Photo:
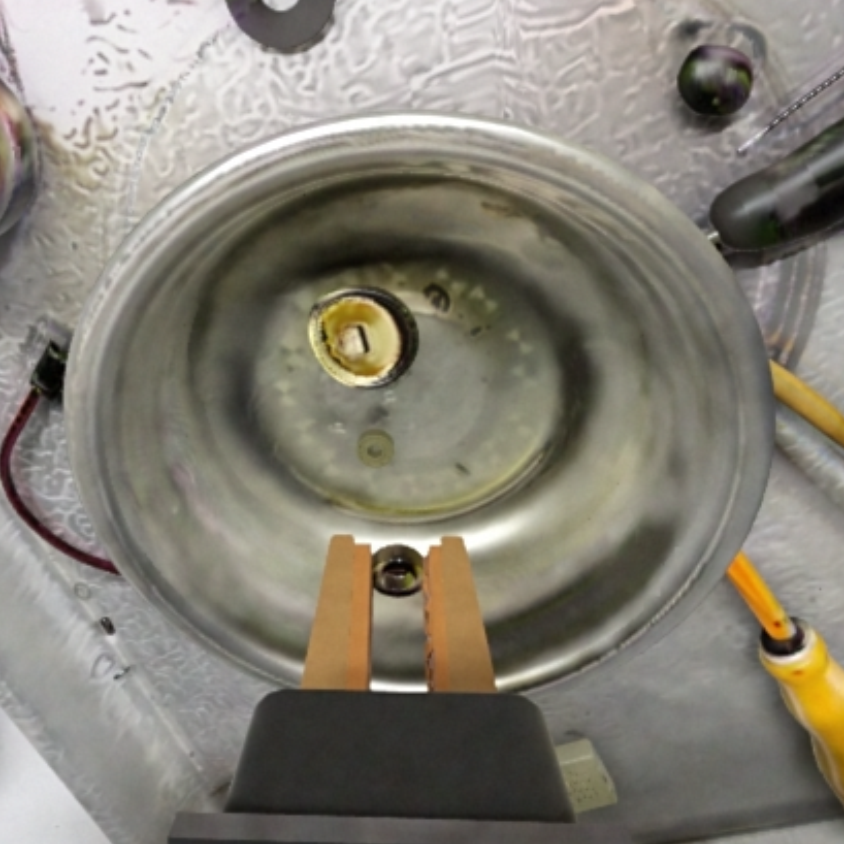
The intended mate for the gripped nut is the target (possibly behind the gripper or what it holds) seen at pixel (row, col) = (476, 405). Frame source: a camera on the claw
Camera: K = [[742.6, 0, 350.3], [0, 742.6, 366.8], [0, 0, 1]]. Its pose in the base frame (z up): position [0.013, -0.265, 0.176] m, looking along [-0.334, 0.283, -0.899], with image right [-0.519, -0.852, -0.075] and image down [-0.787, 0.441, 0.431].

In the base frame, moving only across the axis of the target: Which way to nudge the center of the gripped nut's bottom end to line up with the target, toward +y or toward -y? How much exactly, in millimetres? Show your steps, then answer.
Move to the right ≈ 1.2 mm, along [-0.51, -0.86, 0.00]
Move away from the viewer ≈ -5.3 mm, along [-0.86, 0.51, 0.00]
y: 1.2 × -0.86 + -5.3 × 0.51 = -3.7 mm
Final answer: -y, 3.7 mm
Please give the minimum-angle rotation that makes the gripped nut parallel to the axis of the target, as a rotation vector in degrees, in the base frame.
[3, 8, 0]
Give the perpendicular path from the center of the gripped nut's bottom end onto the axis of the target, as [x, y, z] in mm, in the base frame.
[3.9, -3.8, 0.0]
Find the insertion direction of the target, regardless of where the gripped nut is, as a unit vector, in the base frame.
[0.00, 0.00, -1.00]
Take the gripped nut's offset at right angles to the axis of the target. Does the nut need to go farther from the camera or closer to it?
Closer to the camera, by 5.3 mm.
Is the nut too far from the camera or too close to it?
Too far from the camera, by 5.3 mm.
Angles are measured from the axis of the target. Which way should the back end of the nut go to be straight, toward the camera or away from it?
Toward the camera, by 8°.
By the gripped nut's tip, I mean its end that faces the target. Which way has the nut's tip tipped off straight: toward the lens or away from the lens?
Toward the lens, by 8°.
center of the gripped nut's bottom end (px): (397,561)
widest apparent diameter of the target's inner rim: 654 px
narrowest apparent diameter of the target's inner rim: 548 px
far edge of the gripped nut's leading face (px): (397,580)
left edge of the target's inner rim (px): (93,466)
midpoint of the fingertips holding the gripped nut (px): (397,564)
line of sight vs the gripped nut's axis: 49 degrees
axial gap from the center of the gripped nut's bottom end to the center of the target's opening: 19.9 mm
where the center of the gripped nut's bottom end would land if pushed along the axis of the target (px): (399,497)
